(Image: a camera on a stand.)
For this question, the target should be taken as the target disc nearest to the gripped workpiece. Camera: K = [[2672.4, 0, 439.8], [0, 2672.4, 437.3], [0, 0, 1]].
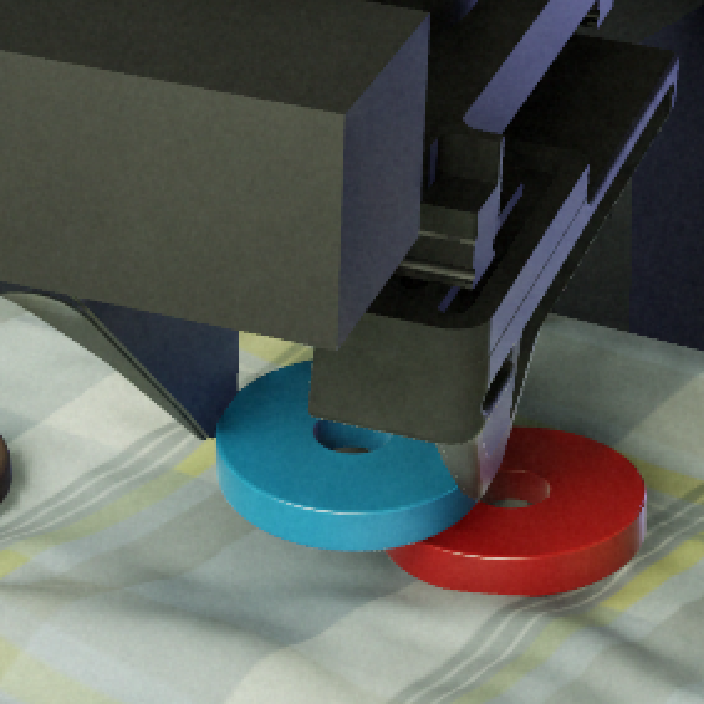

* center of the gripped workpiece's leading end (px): (352, 470)
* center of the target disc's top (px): (511, 488)
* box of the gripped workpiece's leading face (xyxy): [216, 393, 486, 553]
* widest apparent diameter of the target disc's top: 268 px
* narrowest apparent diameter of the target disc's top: 133 px
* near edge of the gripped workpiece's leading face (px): (350, 553)
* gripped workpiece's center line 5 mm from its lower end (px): (352, 445)
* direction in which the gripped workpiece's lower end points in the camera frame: [-0.03, 0.81, 0.58]
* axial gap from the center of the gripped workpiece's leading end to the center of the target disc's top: 4 mm
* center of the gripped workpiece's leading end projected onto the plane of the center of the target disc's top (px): (353, 491)
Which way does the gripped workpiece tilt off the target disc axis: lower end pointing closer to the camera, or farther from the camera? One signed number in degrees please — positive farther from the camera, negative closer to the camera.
7.2
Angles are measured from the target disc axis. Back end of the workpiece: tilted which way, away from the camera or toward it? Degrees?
Toward the camera, 7.2°
